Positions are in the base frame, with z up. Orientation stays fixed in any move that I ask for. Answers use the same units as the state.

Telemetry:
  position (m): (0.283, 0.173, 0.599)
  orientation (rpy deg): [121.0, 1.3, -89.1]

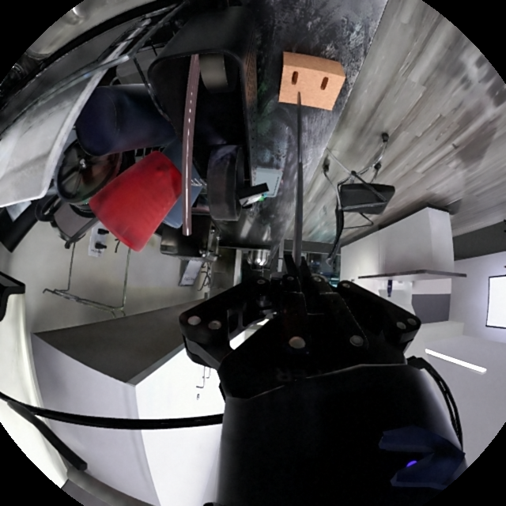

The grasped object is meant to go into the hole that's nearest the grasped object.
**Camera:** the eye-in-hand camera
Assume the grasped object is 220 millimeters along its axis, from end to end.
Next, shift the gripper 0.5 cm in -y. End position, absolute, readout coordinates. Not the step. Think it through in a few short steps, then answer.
Now at (0.283, 0.173, 0.599)
Move by (0.000, -0.005, 0.000)
x: 0.283 + 0.000 = 0.283
y: 0.173 - 0.005 = 0.168
z: 0.599 + 0.000 = 0.599
Answer: (0.283, 0.168, 0.599)
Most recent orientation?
[121.0, 1.3, -89.1]
